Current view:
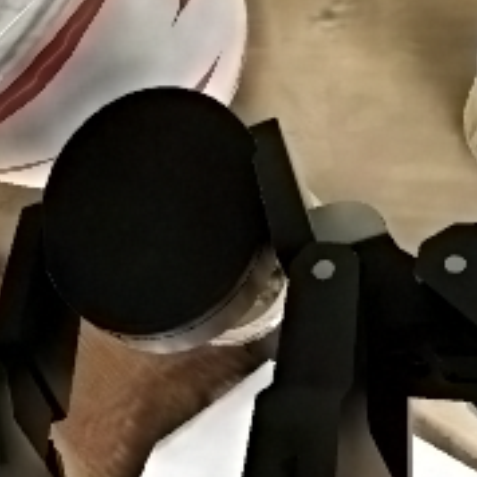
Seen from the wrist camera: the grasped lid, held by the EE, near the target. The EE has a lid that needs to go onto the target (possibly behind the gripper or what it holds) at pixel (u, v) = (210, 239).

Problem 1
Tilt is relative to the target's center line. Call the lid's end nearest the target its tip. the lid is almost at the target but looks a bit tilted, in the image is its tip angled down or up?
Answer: its tip is angled down.
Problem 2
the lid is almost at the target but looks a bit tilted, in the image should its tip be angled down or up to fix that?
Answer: its tip should be angled up.
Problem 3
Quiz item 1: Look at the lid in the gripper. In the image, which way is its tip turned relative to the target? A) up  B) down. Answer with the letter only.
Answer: B
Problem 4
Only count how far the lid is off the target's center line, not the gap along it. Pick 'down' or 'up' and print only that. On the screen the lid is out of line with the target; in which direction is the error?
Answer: up
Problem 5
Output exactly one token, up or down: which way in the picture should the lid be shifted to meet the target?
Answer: down
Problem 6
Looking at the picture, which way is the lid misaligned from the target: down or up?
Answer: Up
